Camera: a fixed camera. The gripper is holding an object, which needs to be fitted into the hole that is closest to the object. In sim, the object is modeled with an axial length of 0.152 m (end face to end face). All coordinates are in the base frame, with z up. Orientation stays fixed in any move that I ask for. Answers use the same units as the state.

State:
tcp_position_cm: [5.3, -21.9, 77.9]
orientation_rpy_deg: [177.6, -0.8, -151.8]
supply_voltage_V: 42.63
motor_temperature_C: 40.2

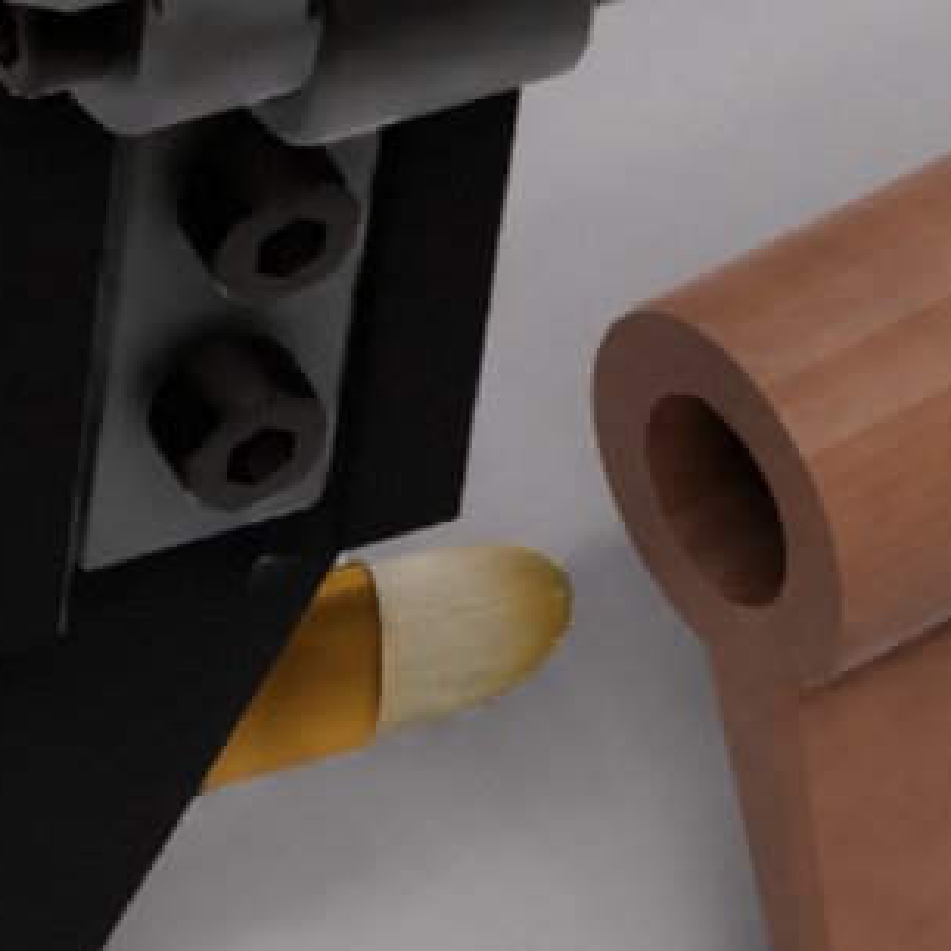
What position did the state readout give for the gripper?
[5.3, -21.9, 77.9]
